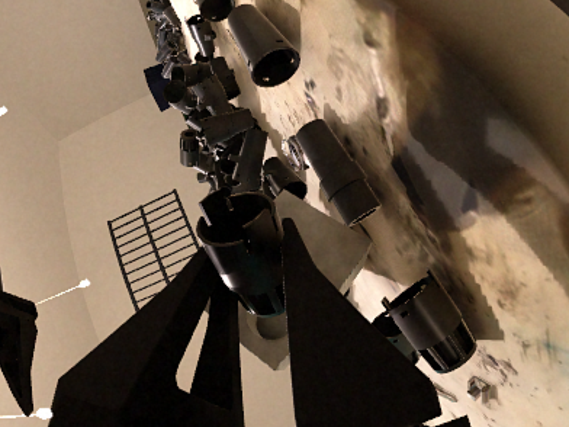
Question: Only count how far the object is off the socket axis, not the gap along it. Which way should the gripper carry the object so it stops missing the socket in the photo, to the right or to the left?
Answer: It should carry it to the left.
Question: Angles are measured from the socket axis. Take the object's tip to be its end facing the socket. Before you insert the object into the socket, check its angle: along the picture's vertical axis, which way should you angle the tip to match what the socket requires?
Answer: Up
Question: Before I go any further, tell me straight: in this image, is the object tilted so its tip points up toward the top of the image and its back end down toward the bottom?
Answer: No
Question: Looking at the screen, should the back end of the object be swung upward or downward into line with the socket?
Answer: downward
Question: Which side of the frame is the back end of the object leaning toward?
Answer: Left
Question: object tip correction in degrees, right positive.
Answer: -8.1
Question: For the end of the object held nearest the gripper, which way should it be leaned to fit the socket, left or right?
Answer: right
